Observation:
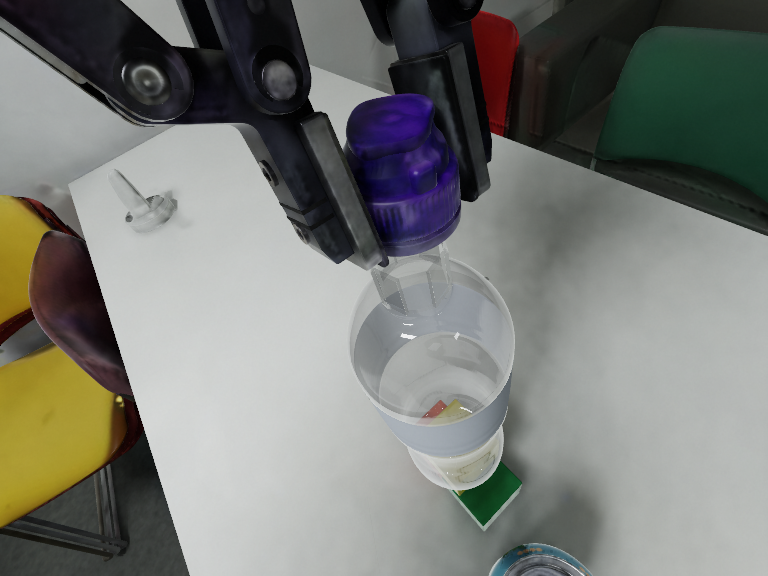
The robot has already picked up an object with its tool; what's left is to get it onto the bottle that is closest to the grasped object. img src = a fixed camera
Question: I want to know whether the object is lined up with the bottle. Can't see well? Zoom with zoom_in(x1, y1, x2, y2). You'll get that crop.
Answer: zoom_in(290, 80, 560, 350)
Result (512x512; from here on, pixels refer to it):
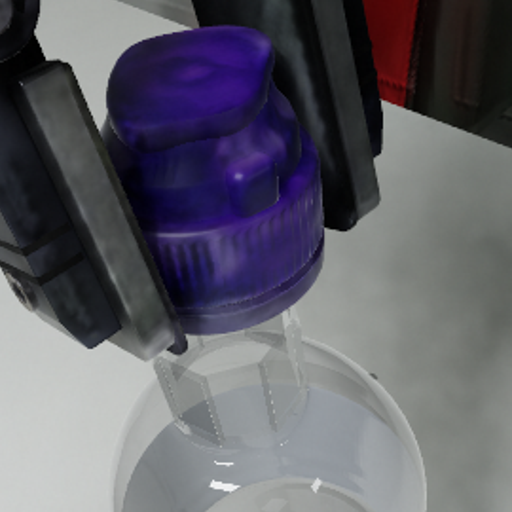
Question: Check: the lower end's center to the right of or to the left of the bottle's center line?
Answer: right
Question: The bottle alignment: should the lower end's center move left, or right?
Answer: left
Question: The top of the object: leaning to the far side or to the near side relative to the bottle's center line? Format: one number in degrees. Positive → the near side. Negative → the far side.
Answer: -3
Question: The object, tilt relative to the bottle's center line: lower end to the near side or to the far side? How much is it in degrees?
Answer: near side, 3°
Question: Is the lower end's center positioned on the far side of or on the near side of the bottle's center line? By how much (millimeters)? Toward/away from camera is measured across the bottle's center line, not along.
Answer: near side, 2.2 mm
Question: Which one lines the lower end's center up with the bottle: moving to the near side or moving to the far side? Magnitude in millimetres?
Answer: far side, 2.2 mm
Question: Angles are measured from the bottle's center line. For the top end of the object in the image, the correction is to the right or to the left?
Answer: left
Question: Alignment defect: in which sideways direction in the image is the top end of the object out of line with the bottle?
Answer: Right
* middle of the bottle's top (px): (219, 318)
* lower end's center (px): (214, 259)
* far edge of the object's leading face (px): (198, 198)
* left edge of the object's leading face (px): (108, 282)
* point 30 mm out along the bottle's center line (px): (181, 168)
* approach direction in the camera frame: [0.22, 0.59, 0.78]
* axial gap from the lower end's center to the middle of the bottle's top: 14.9 mm
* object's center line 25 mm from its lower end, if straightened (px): (177, 106)
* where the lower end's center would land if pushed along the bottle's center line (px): (230, 325)
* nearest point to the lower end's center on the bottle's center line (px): (202, 252)
